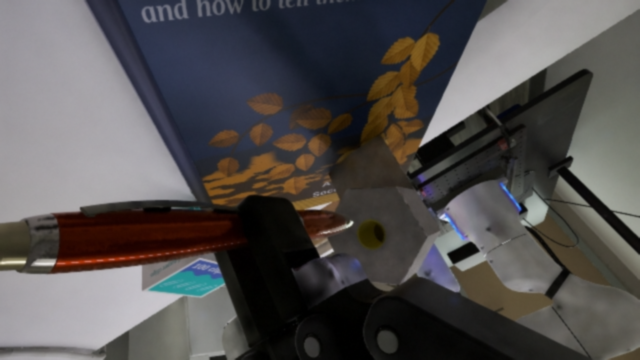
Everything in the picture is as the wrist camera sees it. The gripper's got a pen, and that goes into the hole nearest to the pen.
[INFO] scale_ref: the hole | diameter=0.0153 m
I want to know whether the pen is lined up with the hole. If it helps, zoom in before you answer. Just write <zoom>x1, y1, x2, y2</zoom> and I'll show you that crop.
<zoom>310, 160, 430, 280</zoom>
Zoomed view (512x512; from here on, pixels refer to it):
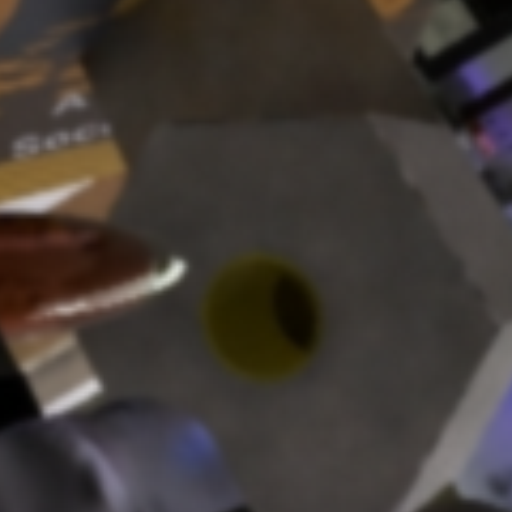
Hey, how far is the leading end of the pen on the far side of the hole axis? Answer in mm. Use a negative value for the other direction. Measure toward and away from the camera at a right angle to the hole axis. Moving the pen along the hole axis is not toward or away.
4.6
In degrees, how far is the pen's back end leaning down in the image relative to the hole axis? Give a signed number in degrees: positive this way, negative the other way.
-1.2
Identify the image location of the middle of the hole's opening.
[261, 317]
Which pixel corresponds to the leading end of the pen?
[172, 264]
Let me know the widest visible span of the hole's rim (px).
116 px
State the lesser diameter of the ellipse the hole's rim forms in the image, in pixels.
106 px
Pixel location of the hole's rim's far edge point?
[208, 325]
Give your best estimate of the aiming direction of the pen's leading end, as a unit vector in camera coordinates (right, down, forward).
[0.52, 0.09, 0.85]
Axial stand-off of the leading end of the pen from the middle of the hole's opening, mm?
14.6 mm
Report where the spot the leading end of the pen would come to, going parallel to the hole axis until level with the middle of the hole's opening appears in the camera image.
[217, 259]
